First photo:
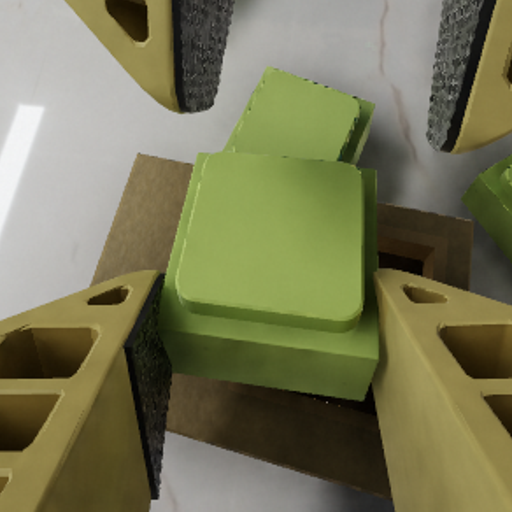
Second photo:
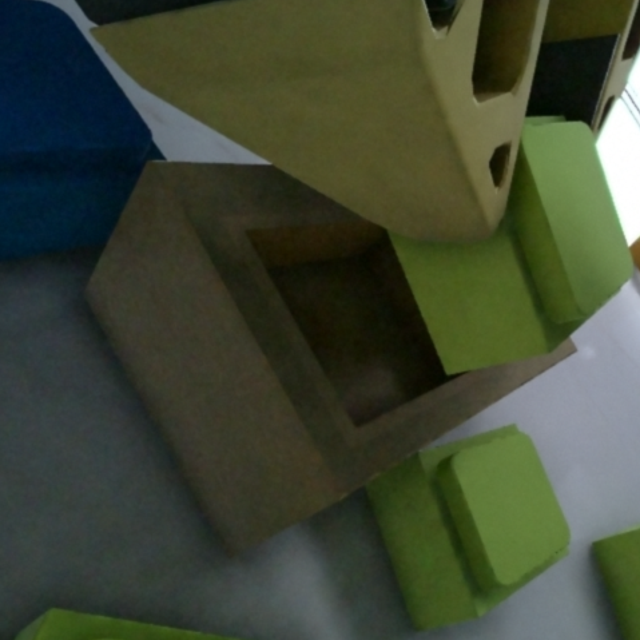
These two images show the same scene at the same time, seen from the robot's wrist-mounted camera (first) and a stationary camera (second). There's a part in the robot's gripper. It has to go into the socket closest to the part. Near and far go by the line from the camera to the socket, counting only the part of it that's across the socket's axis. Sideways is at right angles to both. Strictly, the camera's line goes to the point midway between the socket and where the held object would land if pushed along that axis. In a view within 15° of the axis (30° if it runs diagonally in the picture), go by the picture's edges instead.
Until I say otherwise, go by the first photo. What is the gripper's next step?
Tilt the part's back end 4° left and 16° toward the bottom of the picture, pivoting on its leading end. Roll it 7° clockwise, as seen from its back end. Move the part 12.4 mm right and 1.8 mm toward the bottom of the picture. Then push it straight in.
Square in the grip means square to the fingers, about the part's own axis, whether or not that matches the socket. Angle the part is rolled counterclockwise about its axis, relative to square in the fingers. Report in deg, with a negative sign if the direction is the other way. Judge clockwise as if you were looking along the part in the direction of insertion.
-8
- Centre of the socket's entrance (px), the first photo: [342, 310]
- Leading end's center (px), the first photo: [275, 293]
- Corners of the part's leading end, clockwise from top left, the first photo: [206, 208], [363, 226], [363, 401], [169, 372]
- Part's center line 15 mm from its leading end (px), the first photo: [275, 252]
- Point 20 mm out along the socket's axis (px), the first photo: [347, 294]
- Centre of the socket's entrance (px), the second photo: [380, 306]
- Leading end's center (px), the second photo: [464, 255]
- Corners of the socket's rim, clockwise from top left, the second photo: [243, 229], [399, 217], [483, 364], [355, 428]
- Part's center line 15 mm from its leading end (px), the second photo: [536, 229]
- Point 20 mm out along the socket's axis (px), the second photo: [458, 240]
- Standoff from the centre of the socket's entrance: 11.1 mm
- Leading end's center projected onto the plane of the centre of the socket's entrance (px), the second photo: [425, 287]
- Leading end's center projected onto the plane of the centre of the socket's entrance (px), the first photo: [278, 302]
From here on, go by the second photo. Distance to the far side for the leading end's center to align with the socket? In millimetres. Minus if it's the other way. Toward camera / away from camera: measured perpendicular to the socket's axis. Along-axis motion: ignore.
-12.3
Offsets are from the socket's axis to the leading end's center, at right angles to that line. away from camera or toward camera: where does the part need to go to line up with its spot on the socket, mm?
toward camera, 12.3 mm
